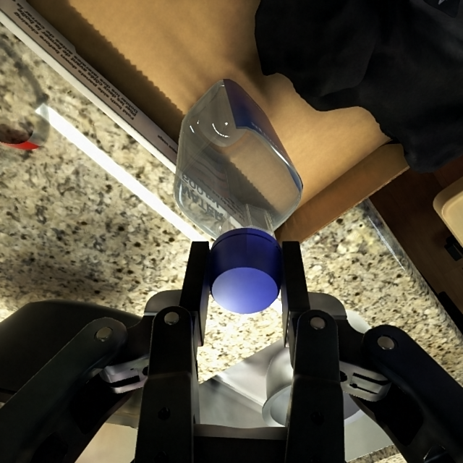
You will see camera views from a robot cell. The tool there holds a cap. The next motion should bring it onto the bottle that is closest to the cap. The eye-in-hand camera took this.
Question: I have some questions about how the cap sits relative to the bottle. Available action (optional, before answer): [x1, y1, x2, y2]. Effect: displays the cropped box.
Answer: [180, 200, 290, 310]
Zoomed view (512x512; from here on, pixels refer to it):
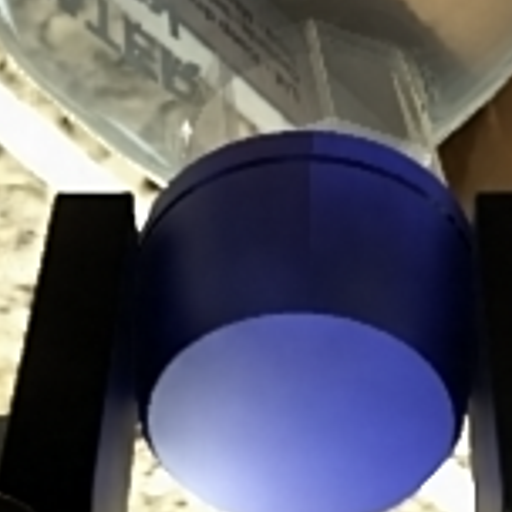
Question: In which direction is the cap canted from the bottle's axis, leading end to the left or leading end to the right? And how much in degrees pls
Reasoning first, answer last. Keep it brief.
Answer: Leading end at (305, 261)
20 mm back along its center line: (299, 414)
If it were straight, that would be at (331, 417)
The difference has a component of 31.6 px to the left
At about 12.07 px/mm, that's 31.6 / 12.07 = 2.6 mm
Its rear end leans asin(2.6 / 20) = 7° that way, so its leading end points to the right
Answer: right, 7°
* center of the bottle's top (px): (323, 229)
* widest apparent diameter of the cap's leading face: 340 px
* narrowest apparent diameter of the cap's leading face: 260 px
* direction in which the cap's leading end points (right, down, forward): [0.06, -0.58, 0.81]
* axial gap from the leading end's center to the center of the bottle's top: 4.3 mm
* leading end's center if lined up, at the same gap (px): (328, 258)
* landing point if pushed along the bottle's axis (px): (300, 233)
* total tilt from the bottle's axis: 8°
